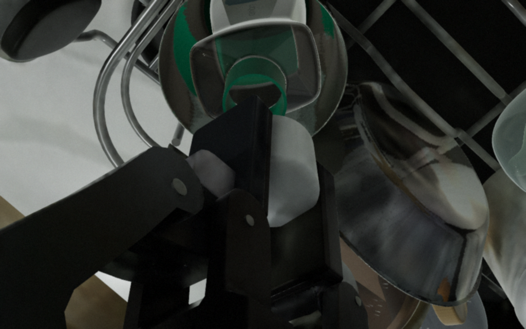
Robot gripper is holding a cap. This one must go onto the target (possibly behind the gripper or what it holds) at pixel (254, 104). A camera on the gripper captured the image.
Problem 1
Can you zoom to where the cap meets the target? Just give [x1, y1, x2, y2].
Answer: [170, 30, 370, 230]
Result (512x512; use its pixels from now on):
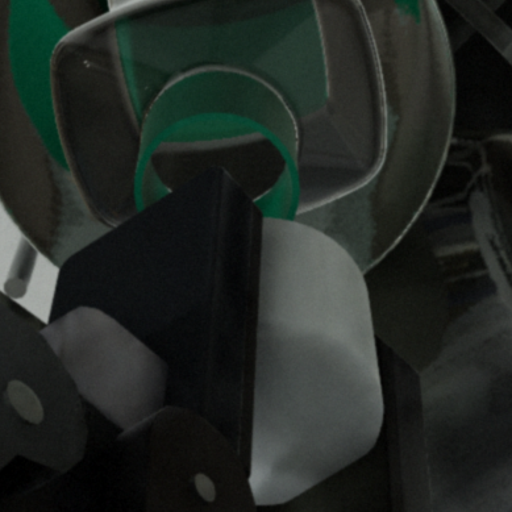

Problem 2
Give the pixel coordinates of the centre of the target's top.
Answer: (216, 191)

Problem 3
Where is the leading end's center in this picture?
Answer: (258, 310)

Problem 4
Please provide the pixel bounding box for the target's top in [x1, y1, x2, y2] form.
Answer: [135, 113, 300, 266]

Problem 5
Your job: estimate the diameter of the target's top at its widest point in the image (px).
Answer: 165

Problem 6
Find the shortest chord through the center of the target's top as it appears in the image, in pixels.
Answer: 152

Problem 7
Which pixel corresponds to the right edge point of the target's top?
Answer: (300, 191)

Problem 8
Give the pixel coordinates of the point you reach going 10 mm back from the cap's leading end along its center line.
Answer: (260, 369)

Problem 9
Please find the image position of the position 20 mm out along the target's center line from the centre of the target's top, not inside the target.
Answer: (214, 263)

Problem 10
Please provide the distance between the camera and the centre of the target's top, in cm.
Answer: 17.6 cm

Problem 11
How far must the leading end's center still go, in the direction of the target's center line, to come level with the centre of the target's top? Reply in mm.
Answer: 27.5 mm

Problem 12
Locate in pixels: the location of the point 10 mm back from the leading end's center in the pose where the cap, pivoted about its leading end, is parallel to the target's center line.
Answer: (259, 356)

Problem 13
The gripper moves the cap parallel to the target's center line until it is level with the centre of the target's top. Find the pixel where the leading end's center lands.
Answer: (254, 205)

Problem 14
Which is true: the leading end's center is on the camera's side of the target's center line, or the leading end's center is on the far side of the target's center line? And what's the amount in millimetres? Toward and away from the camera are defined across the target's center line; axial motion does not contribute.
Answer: 1.8 mm to the far side

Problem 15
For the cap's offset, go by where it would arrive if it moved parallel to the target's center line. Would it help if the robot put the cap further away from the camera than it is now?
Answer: No

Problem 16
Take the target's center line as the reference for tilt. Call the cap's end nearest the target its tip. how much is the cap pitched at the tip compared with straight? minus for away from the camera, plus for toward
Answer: +8°

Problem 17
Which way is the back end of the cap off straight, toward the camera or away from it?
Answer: Away from the camera, by 8°.

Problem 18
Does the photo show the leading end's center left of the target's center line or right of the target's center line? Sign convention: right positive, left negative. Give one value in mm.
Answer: 4.6

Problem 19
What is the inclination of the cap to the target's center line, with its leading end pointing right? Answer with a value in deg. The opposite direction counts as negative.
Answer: -1
